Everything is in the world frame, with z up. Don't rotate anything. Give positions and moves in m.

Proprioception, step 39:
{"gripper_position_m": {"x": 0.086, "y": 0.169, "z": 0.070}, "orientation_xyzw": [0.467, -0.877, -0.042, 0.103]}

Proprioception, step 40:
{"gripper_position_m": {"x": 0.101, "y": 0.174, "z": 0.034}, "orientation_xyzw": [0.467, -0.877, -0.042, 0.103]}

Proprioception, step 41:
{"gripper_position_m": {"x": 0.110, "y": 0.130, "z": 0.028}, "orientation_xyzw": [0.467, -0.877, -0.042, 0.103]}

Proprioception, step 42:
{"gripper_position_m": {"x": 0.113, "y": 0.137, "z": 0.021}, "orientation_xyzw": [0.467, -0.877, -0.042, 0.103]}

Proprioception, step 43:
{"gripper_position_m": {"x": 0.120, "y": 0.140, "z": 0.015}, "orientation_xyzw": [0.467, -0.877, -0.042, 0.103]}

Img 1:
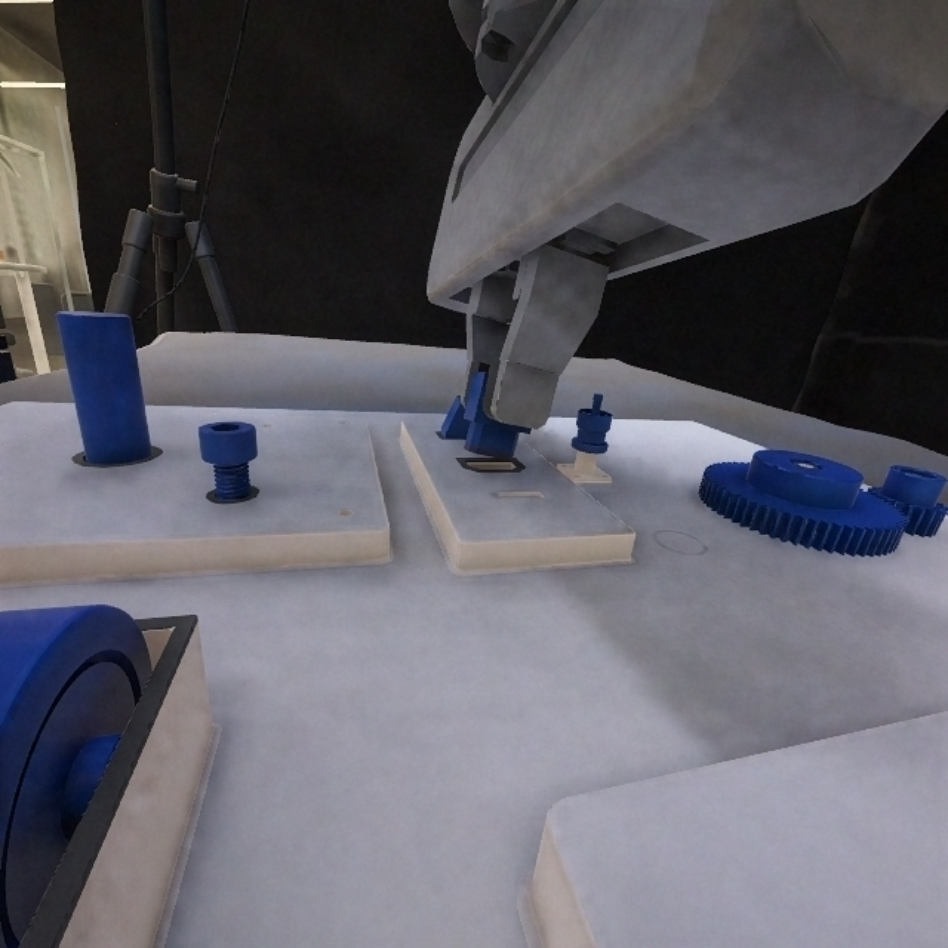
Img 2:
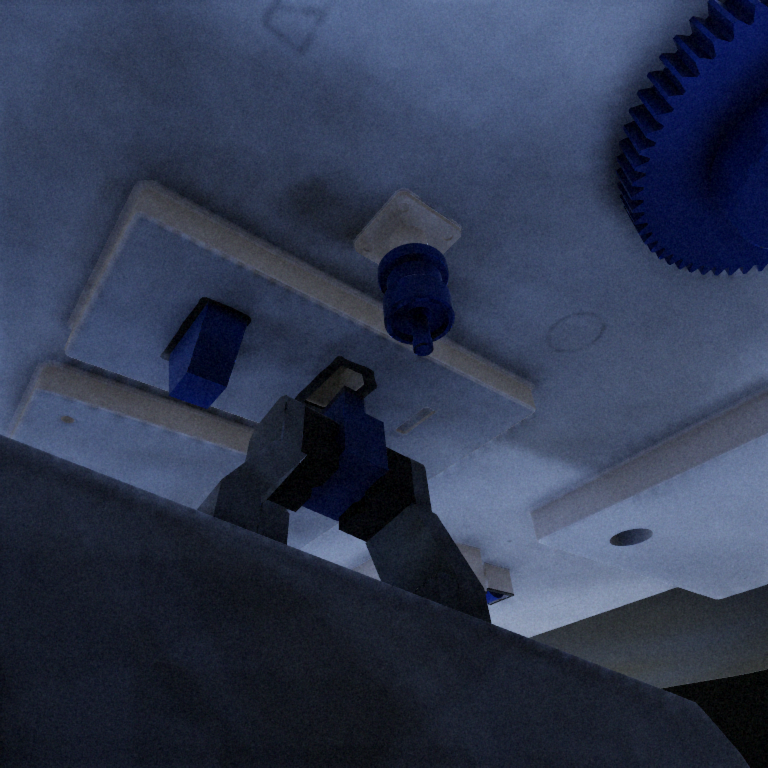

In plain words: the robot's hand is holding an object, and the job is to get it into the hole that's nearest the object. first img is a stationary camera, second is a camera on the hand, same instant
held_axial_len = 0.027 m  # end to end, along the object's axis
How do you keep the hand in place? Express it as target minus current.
{"x": 0.000, "y": 0.000, "z": 0.000}

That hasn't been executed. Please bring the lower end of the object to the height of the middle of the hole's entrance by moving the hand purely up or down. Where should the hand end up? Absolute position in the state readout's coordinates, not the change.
{"x": 0.120, "y": 0.140, "z": 0.011}

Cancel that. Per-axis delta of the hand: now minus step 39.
{"x": 0.034, "y": -0.029, "z": -0.055}
